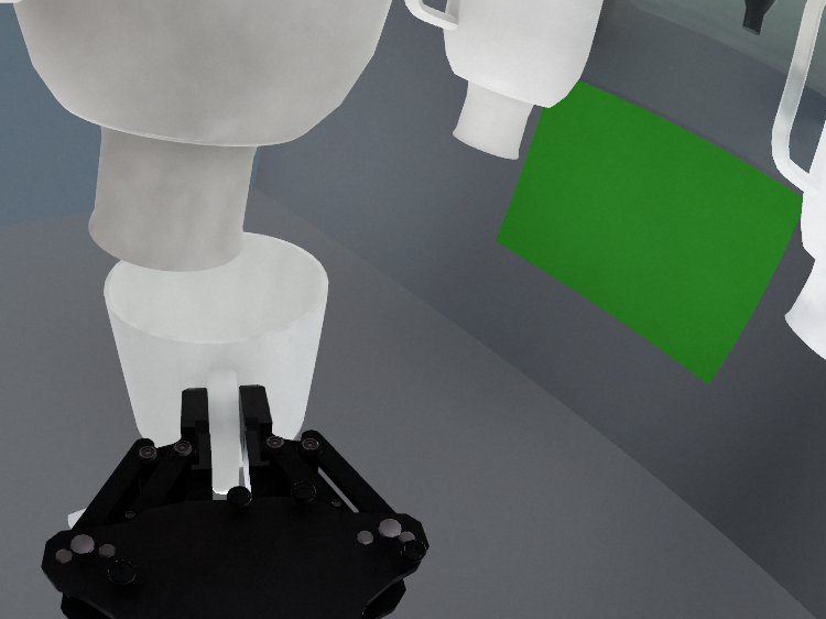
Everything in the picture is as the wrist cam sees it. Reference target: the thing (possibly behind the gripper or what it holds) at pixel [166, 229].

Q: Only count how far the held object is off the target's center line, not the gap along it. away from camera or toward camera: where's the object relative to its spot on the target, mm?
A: toward camera, 2.8 mm
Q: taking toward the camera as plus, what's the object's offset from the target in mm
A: +2.8 mm
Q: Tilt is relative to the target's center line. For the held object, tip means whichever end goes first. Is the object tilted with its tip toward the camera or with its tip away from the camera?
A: It's tilted 3° with its tip away from the camera.
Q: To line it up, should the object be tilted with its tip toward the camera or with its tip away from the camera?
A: Tilt it 3° with its tip toward the camera.
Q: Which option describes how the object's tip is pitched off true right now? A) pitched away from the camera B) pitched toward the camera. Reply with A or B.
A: A
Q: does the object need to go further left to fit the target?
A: yes
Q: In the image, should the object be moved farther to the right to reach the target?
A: No
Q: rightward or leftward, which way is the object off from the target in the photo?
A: rightward
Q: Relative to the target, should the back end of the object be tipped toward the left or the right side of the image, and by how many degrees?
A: Toward the left side, 11 degrees
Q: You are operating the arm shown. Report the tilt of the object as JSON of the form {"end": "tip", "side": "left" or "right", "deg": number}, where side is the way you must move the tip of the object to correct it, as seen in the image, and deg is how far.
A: {"end": "tip", "side": "right", "deg": 11}
